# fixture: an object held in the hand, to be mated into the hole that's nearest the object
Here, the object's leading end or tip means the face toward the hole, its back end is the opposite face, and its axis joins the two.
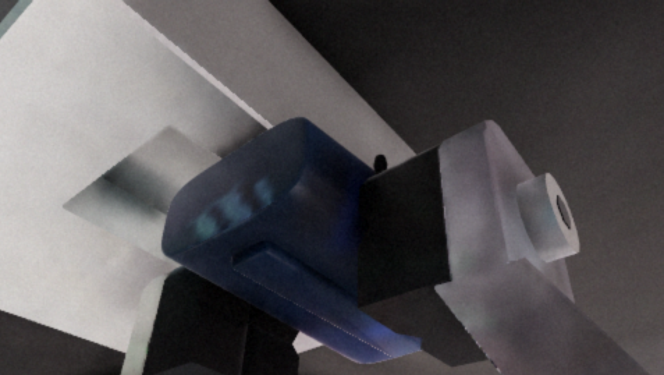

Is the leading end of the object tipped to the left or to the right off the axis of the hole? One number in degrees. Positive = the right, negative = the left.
0.3
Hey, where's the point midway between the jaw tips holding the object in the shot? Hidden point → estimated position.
(327, 234)
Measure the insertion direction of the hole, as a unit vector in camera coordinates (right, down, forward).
[-0.01, -0.83, 0.55]
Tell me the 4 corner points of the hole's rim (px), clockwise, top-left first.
(56, 208), (177, 118), (377, 263), (261, 310)
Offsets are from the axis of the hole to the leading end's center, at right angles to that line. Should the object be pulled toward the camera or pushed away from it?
pushed
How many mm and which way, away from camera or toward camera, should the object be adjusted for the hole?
9 mm away from the camera.
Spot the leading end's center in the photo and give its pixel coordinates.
(340, 221)
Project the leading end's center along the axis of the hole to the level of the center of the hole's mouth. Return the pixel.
(340, 206)
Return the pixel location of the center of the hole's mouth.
(229, 237)
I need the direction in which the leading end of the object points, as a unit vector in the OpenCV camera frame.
[0.00, -0.85, 0.53]
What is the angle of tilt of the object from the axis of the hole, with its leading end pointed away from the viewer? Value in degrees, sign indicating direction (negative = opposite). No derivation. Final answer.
-1.2
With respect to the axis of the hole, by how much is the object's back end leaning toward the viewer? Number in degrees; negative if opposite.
-1.2
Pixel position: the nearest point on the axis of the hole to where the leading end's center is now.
(228, 251)
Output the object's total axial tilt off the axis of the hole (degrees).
1.2
